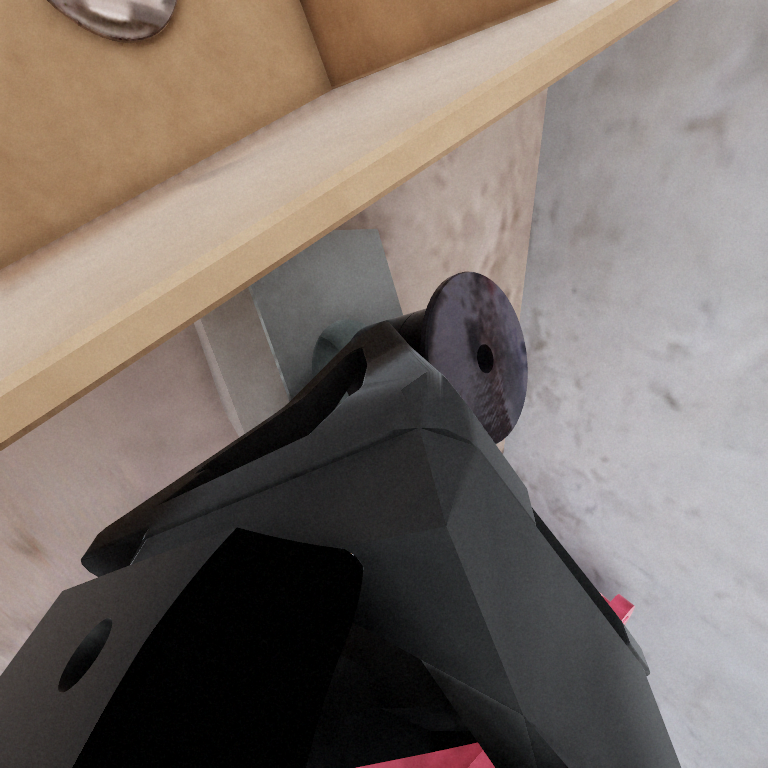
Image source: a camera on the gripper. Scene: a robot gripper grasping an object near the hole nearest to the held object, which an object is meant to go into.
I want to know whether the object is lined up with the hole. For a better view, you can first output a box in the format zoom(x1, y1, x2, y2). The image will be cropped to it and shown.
zoom(190, 150, 520, 480)
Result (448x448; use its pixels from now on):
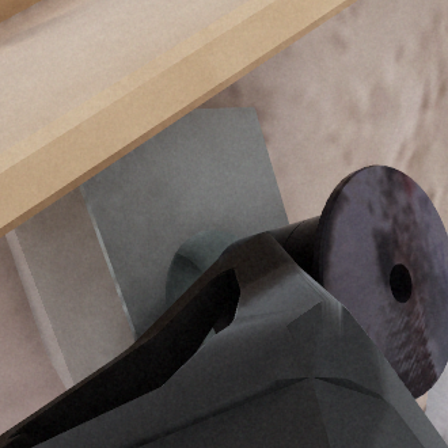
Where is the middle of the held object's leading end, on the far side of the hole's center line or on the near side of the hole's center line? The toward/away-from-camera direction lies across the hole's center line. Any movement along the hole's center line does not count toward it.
far side
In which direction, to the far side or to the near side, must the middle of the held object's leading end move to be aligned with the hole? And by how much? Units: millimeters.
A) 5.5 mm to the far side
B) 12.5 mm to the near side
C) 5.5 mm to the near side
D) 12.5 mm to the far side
C
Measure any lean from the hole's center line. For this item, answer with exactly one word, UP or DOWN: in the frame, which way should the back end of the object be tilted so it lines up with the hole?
UP
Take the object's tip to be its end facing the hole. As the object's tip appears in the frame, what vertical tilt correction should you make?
Tip tilted down
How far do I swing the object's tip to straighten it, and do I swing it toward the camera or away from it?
3.8°, toward the camera
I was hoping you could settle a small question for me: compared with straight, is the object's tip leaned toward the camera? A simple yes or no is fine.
No
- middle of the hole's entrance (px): (225, 299)
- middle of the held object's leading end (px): (258, 303)
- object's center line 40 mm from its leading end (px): (386, 285)
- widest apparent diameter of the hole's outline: 142 px
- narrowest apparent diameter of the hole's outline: 106 px
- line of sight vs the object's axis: 41.5 deg
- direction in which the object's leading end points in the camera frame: [-0.66, 0.07, 0.74]
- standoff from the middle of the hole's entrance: 6.7 mm
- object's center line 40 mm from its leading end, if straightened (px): (391, 278)
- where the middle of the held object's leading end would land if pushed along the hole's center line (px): (241, 306)
